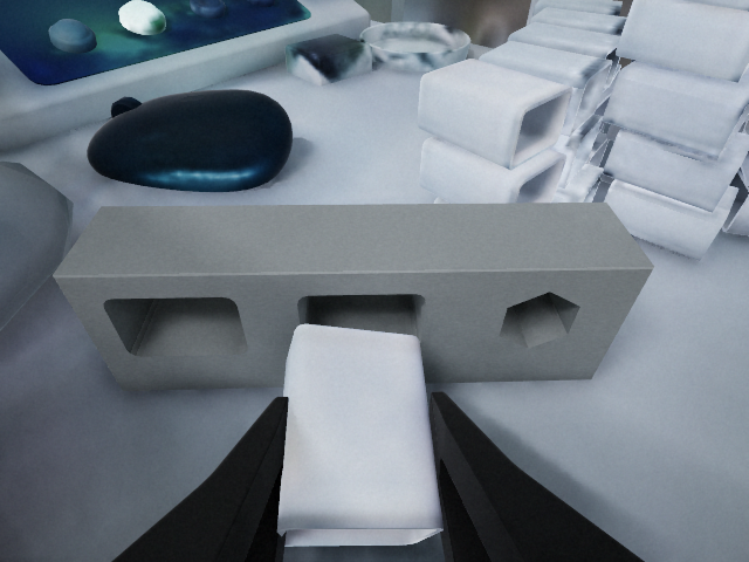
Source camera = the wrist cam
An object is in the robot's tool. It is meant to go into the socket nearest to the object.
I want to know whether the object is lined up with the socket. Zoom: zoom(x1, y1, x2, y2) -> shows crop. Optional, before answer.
zoom(200, 162, 600, 562)
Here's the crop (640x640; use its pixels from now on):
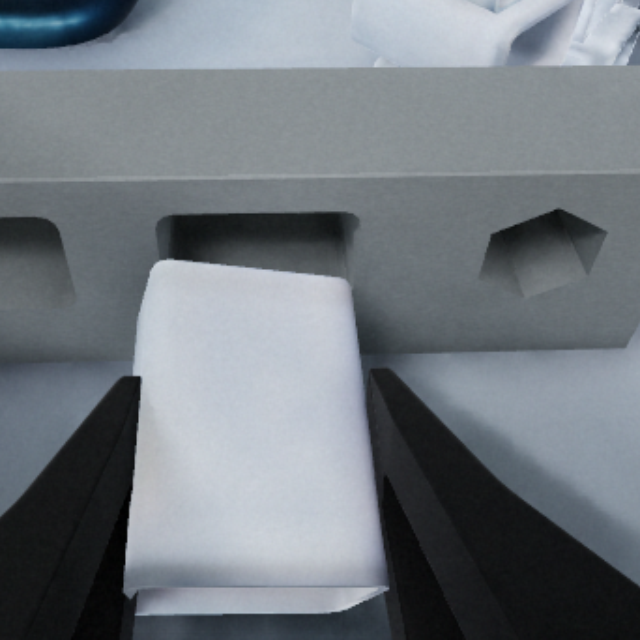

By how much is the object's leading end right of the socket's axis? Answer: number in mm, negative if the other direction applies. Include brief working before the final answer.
Leading end at [242, 298], socket at [258, 261]
Gap along the axis ≈ 8.1 mm
Pushed straight in, it lands at [241, 263]
Its miss has a component of 17.0 px left
Scale that way ≈ 5.59 px/mm
Offset = 17.0 / 5.59 = 3.0 mm
=> -3.0

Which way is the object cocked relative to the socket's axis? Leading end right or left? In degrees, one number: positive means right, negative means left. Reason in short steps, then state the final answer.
Leading end at [242, 298]
30 mm back along its center line: [244, 479]
If it were straight, that would be at [243, 464]
The difference has a component of 1.1 px right
At about 6.95 px/mm, that's 1.1 / 6.95 = 0.2 mm
Its rear end leans asin(0.2 / 30) = 0° that way
=> 0

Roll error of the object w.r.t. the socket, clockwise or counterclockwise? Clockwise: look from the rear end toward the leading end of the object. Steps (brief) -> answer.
Across its leading end, its midline runs from [144, 289] to [333, 307]
Matched to the socket, that would run from [144, 301] to [338, 296]
So it's rolled about 14° clockwise
=> Clockwise

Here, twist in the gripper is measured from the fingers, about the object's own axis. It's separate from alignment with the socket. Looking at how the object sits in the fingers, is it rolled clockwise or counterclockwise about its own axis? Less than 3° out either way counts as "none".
Clockwise

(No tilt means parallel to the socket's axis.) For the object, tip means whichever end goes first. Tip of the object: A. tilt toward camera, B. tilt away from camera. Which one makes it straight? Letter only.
B

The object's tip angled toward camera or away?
toward
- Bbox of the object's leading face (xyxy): [136, 254, 355, 335]
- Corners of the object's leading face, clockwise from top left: [154, 254], [355, 276], [314, 335], [136, 319]
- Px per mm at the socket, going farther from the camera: 3.8
